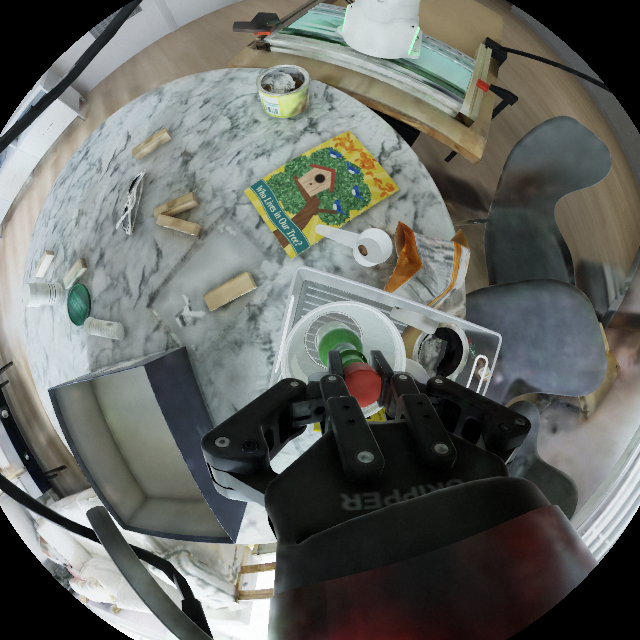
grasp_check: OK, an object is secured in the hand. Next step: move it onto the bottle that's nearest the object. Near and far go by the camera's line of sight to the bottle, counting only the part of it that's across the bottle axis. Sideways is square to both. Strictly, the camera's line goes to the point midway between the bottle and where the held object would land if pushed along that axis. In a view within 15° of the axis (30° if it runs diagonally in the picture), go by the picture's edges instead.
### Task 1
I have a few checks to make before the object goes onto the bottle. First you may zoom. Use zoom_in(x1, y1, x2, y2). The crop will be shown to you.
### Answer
zoom_in(300, 330, 400, 430)
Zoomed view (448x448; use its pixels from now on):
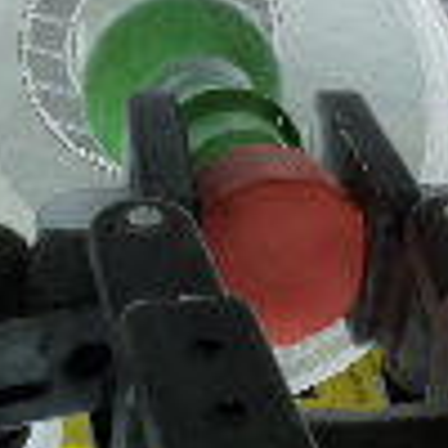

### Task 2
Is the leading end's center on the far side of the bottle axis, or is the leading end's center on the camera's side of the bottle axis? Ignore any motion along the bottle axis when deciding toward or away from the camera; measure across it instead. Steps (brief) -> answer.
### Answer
Leading end at (259, 225), bottle at (240, 190)
Gap along the axis ≈ 32.0 mm
Pushed straight on, it lands at (226, 164)
Its miss has a component of 29.5 px towards the camera
Scale that way ≈ 5.83 px/mm
Offset = 29.5 / 5.83 = 5.1 mm
=> camera's side
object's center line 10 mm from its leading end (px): (273, 253)
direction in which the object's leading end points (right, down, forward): [-0.04, -0.13, 0.99]
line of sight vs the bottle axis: 19°
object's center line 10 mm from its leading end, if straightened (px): (272, 250)
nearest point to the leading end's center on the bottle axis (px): (274, 256)
